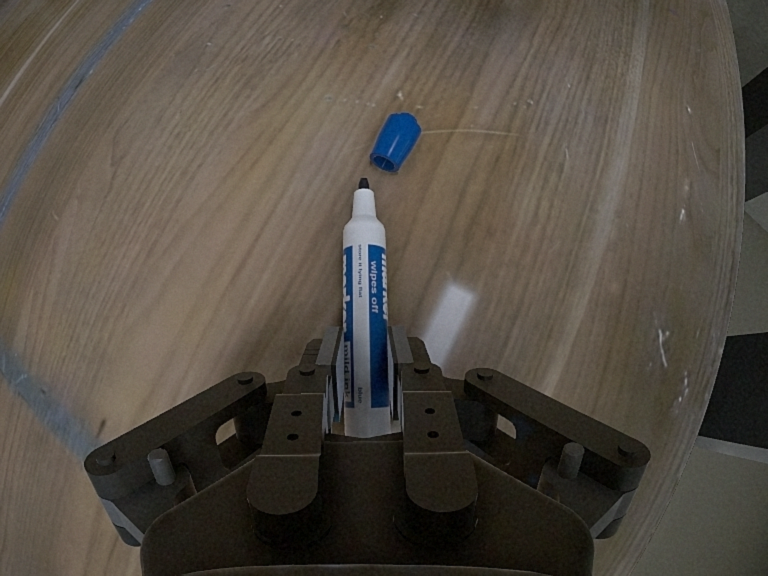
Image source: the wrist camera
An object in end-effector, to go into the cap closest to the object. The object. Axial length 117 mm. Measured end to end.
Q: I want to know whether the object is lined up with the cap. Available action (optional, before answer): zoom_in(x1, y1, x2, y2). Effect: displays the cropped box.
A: zoom_in(290, 140, 420, 270)
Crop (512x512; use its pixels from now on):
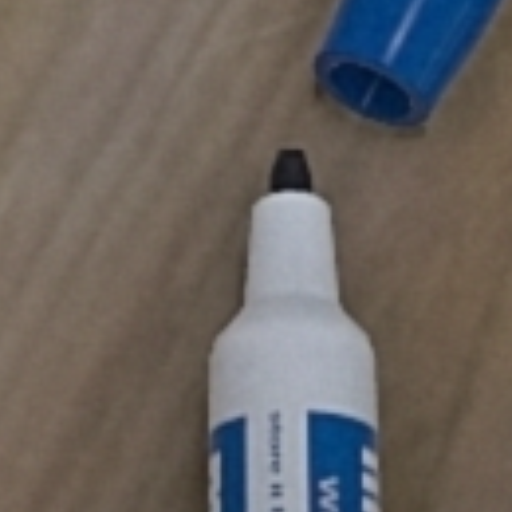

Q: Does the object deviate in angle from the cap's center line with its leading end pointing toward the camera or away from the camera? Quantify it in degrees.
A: away, 10 deg

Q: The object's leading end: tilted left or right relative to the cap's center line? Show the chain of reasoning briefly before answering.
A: Leading end at (286, 144)
30 mm back along its center line: (287, 385)
If it were straight, that would be at (168, 367)
The difference has a component of 113.4 px right
At about 9.06 px/mm, that's 113.4 / 9.06 = 12.5 mm
Its back end leans asin(12.5 / 30) = 25° that way, so its leading end points left
=> left

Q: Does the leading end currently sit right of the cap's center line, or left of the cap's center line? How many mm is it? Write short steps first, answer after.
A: Leading end at (286, 144), cap at (370, 91)
Gap along the axis ≈ 10.6 mm
Pushed straight in, it lands at (325, 72)
Its miss has a component of 48.6 px left
Scale that way ≈ 8.46 px/mm
Offset = 48.6 / 8.46 = 5.7 mm
=> left, 5.7 mm
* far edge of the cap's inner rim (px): (360, 107)
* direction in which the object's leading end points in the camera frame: [-0.02, -0.97, 0.22]
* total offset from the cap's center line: 5.8 mm
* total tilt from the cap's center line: 26 deg
